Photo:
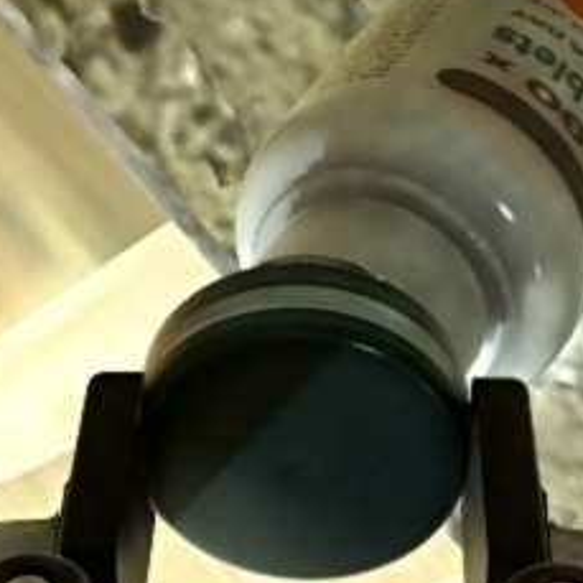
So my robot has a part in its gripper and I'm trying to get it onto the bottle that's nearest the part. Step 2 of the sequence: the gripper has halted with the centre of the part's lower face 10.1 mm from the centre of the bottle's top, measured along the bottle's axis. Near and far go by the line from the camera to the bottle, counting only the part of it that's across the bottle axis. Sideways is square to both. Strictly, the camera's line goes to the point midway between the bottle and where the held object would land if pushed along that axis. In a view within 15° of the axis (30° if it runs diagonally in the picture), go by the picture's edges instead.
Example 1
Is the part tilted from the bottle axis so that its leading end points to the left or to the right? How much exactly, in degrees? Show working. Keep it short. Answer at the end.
Leading end at [304, 395]
10 mm back along its center line: [300, 447]
If it were straight, that would be at [270, 443]
The difference has a component of 26.2 px to the right
At about 8.38 px/mm, that's 26.2 / 8.38 = 3.1 mm
Its tail end leans asin(3.1 / 10) = 18° that way, so its leading end points to the left
So: left, 18°

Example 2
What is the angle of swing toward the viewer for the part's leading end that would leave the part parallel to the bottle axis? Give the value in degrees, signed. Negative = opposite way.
10

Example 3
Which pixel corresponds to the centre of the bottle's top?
[333, 360]

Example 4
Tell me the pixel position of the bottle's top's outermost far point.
[284, 430]

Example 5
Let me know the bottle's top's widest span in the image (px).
247 px

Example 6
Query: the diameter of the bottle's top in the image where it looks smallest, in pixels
180 px

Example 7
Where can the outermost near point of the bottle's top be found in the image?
[388, 281]

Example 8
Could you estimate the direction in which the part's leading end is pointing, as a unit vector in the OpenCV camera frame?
[0.07, -0.65, 0.75]

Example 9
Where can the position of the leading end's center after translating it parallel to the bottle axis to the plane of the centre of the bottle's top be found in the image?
[336, 350]

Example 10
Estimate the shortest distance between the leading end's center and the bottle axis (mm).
1.8 mm
